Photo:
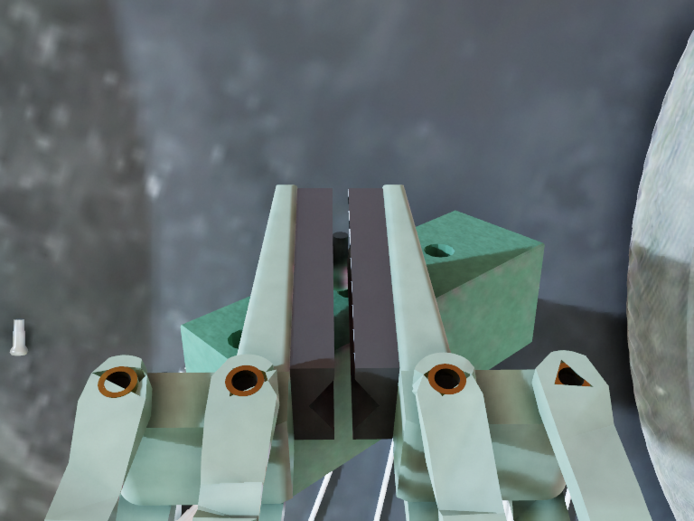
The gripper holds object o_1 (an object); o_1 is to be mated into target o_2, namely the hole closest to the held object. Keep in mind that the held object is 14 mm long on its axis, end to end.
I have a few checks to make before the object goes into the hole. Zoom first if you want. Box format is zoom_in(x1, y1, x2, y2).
zoom_in(270, 220, 400, 350)
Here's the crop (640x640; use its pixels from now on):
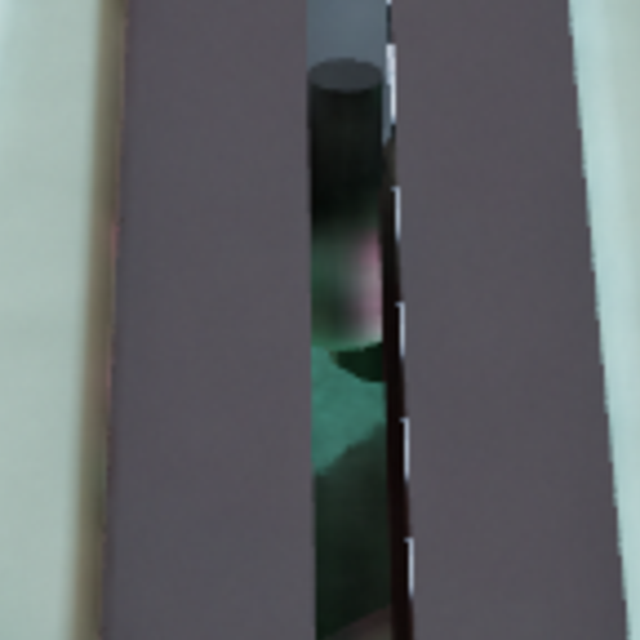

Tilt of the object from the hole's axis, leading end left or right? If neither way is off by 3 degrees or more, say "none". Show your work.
Leading end at (339, 327)
10 mm back along its center line: (343, 142)
If it were straight, that would be at (337, 141)
The difference has a component of 6.7 px right
At about 21.25 px/mm, that's 6.7 / 21.25 = 0.3 mm
Its rear end leans asin(0.3 / 10) = 2° that way, so its leading end points left
Final answer: none

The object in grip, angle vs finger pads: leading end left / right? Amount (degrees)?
Left, 1 degree

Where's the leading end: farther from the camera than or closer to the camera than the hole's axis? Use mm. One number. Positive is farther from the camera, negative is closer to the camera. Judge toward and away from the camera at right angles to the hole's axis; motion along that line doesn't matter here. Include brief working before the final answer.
Leading end at (339, 327), hole at (408, 344)
Gap along the axis ≈ 3.9 mm
Pushed straight in, it lands at (339, 396)
Its miss has a component of 51.5 px closer to the camera
Scale that way ≈ 10.06 px/mm
Offset = 51.5 / 10.06 = 5.1 mm
Final answer: -5.1
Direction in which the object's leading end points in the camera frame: [-0.03, 0.89, 0.46]
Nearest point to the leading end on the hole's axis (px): (408, 277)
